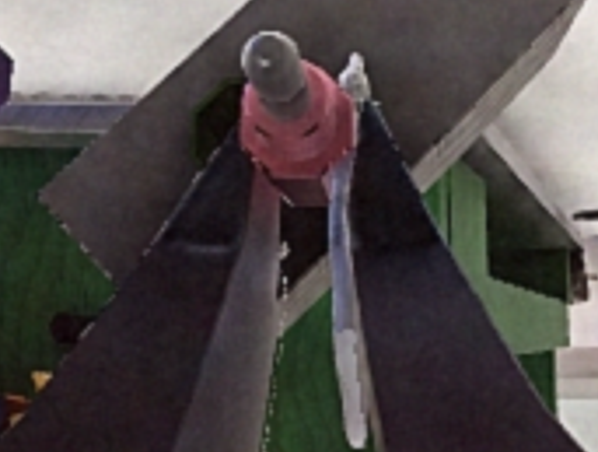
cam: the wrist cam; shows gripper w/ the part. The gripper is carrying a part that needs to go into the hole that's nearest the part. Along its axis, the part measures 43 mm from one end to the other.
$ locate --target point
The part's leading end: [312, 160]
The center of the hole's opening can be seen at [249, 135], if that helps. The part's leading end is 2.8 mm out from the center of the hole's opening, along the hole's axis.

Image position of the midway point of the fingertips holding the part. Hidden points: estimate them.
[308, 134]

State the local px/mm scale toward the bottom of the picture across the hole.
8.9

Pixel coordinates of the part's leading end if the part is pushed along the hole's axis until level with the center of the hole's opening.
[314, 164]

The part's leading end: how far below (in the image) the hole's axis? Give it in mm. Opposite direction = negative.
3.0

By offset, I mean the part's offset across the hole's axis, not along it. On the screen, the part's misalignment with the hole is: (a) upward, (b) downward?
(b) downward

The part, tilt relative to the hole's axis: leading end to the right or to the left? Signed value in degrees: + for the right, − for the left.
1

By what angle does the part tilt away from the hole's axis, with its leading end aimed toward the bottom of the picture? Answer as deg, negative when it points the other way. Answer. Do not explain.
0
